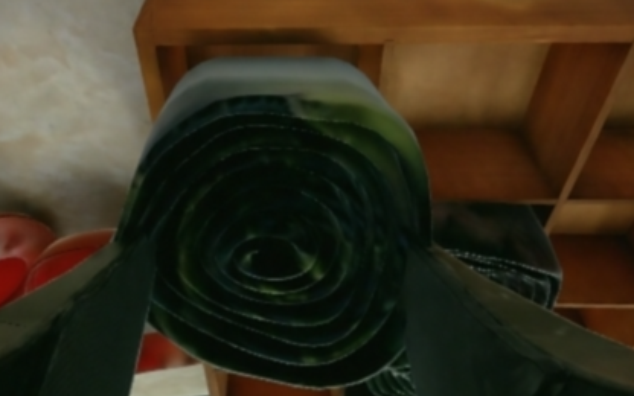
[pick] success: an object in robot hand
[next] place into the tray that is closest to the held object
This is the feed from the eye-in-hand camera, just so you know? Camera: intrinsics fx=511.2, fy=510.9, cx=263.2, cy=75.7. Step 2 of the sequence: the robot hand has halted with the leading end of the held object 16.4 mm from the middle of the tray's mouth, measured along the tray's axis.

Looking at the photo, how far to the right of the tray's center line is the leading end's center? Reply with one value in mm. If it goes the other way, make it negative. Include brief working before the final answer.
Leading end at [274, 158], tray at [270, 130]
Gap along the axis ≈ 16.4 mm
Pushed straight in, it lands at [274, 128]
Its miss has a component of 4.1 px to the right
Scale that way ≈ 2.52 px/mm
Offset = 4.1 / 2.52 = 1.6 mm
Answer: 1.6

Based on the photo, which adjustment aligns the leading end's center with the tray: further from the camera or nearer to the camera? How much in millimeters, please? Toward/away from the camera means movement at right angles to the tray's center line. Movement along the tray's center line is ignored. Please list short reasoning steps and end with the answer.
Leading end at [274, 158], tray at [270, 130]
Gap along the axis ≈ 16.4 mm
Pushed straight in, it lands at [274, 128]
Its miss has a component of 1.6 px nearer to the camera
Scale that way ≈ 1.86 px/mm
Offset = 1.6 / 1.86 = 0.9 mm
Answer: Further, 0.9 mm

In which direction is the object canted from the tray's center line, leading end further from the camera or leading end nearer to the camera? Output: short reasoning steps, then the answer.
If it were straight, the object would be seen about 46° from end-on
It's seen about 24° from end-on
Its back end leans 46 - 24 = 22° nearer to the camera, so its leading end points further from the camera
Answer: Further

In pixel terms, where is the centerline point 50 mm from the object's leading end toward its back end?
[271, 233]

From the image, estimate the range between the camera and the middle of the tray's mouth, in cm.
20.5 cm

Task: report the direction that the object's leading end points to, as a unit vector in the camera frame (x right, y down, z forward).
[0.03, -0.26, 0.97]

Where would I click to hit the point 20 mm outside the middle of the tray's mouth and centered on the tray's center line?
[269, 167]
